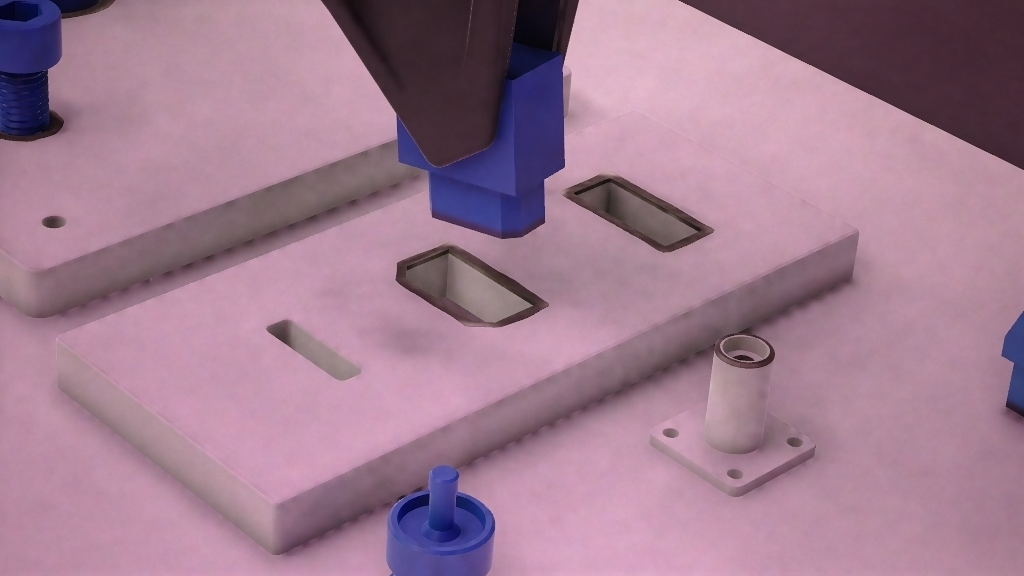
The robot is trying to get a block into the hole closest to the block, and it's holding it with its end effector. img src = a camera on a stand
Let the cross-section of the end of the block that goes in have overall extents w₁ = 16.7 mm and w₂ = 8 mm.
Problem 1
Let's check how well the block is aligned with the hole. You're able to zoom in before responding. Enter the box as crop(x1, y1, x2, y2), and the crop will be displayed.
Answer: crop(340, 90, 600, 350)
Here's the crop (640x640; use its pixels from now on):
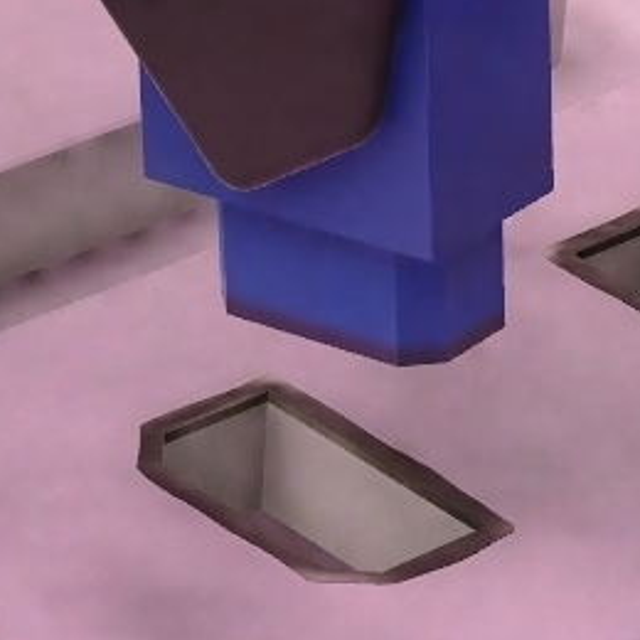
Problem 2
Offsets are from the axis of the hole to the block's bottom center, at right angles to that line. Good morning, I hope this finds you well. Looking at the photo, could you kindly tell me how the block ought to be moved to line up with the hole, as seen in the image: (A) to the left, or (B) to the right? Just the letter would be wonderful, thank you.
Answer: A
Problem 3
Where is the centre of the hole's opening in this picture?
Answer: x=308, y=486
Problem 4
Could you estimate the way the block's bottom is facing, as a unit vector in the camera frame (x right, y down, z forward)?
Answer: [0.02, 0.89, 0.46]
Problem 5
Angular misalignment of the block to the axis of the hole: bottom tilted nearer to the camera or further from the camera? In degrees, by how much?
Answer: 4° nearer
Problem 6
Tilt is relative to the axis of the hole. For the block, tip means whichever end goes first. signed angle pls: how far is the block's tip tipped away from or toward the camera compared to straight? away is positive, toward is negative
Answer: -4°
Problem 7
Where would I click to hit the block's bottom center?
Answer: x=352, y=316
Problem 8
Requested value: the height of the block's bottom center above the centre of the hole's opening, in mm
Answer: 11.8
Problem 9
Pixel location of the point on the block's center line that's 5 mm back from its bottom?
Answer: x=349, y=239
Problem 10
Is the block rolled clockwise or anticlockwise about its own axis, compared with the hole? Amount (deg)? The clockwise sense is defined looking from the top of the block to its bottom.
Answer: 11° anticlockwise
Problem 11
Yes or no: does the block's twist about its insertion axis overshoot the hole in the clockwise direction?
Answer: No
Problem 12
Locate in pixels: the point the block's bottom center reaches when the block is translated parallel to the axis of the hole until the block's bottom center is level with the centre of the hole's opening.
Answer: x=340, y=486
